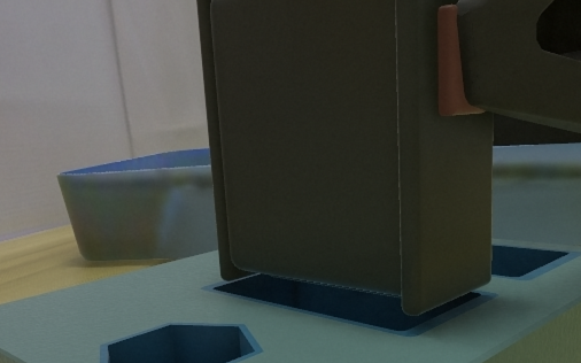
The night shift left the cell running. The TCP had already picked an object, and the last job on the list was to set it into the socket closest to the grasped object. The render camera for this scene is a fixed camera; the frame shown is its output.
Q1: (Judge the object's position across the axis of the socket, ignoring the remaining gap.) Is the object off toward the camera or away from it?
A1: toward

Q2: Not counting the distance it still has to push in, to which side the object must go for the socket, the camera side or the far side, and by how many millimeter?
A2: To the far side, 1.7 mm.

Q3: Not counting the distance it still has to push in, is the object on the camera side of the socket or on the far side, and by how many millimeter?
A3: On the camera side, 1.7 mm.

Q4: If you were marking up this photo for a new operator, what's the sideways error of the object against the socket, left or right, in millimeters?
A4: Right, 1.9 mm

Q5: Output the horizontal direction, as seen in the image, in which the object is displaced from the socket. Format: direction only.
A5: right

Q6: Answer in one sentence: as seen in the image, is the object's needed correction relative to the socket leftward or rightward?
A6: Its needed correction is leftward.
